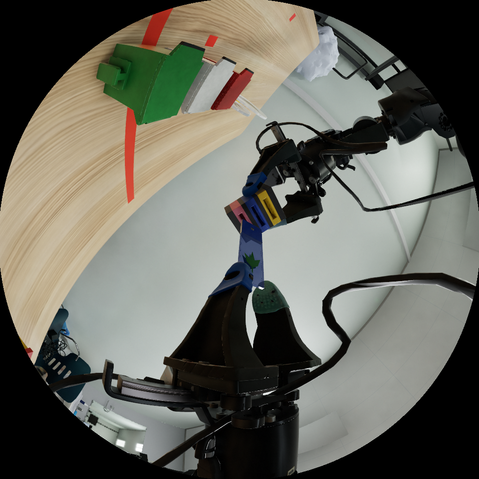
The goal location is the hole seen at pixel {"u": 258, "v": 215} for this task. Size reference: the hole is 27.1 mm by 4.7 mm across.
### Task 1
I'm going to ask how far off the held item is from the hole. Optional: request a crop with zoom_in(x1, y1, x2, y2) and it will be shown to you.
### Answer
zoom_in(210, 190, 310, 290)
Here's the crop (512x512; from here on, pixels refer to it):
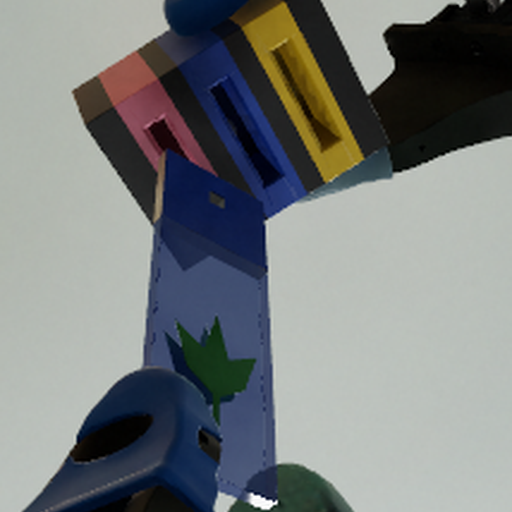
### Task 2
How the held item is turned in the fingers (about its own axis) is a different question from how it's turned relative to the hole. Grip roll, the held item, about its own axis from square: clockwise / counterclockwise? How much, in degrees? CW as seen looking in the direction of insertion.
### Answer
14 degrees counterclockwise
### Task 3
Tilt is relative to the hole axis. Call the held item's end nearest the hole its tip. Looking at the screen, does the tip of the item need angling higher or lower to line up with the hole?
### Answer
Lower
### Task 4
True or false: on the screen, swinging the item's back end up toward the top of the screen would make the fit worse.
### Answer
False
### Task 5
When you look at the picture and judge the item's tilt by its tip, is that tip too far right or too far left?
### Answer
The tip is too far right.
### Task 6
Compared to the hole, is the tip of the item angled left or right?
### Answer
Right.
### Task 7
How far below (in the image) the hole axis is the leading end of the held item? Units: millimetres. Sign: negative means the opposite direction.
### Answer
+8.5
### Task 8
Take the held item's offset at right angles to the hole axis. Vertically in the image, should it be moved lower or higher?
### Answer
Higher
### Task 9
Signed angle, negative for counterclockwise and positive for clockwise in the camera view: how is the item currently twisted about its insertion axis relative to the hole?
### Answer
-28°
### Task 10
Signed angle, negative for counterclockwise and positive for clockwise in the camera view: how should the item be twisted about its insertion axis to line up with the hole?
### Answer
28°
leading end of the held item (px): [212, 180]
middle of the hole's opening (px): [246, 133]
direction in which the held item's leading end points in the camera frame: [0.06, -0.68, 0.73]
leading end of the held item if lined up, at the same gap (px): [253, 141]
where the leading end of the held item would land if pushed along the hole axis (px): [206, 171]
